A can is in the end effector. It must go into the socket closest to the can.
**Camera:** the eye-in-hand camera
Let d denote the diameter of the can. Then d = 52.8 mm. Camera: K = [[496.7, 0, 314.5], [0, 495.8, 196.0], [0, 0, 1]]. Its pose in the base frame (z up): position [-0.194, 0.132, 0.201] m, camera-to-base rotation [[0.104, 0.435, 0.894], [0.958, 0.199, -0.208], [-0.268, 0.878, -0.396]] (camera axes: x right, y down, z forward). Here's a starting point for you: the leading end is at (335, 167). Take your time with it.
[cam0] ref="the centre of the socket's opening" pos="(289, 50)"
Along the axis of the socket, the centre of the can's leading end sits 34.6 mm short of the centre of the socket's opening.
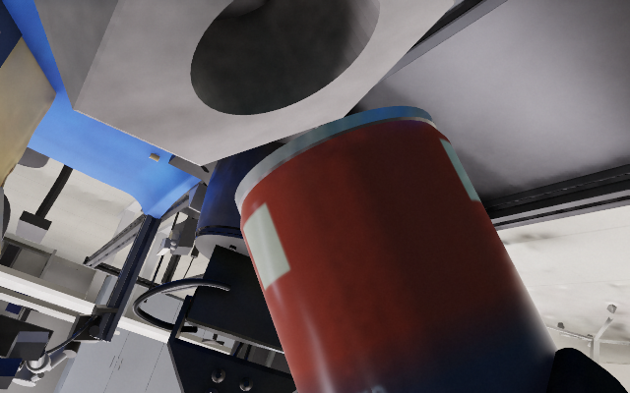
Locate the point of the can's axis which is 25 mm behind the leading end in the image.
(376, 262)

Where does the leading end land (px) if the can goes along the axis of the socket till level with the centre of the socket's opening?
(276, 58)

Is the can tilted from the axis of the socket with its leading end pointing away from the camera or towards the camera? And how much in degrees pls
0°

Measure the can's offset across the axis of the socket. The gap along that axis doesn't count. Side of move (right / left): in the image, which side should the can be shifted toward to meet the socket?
Right

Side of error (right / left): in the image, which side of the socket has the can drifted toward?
Left

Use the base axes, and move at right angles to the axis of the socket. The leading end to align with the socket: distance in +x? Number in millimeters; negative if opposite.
-1

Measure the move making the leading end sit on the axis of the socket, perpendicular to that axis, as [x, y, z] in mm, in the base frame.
[-1.0, 2.9, -2.3]

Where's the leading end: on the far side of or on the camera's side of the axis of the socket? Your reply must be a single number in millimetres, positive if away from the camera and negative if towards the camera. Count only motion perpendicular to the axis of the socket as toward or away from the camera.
0

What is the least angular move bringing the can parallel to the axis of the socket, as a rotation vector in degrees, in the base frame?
[-4, 0, 1]

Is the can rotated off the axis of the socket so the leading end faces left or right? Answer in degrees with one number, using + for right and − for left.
5

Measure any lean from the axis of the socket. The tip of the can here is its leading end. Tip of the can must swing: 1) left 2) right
1
